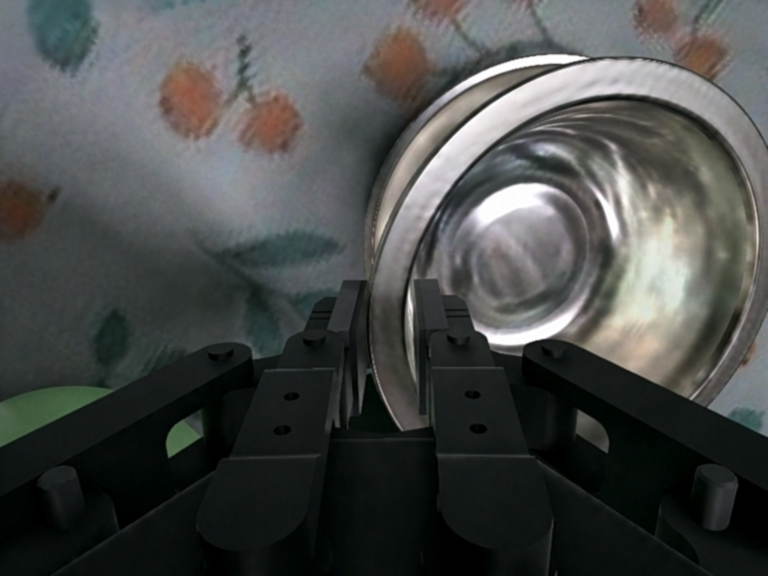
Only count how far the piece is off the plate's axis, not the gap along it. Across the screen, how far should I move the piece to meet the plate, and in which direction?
13.5 mm to the right
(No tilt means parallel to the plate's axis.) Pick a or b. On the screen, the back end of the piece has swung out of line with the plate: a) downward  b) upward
a
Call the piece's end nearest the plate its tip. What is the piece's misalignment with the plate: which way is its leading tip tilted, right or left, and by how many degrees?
Left, 8 degrees
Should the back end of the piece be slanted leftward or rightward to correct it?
It should be slanted leftward.
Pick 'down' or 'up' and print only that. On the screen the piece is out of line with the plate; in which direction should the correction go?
up
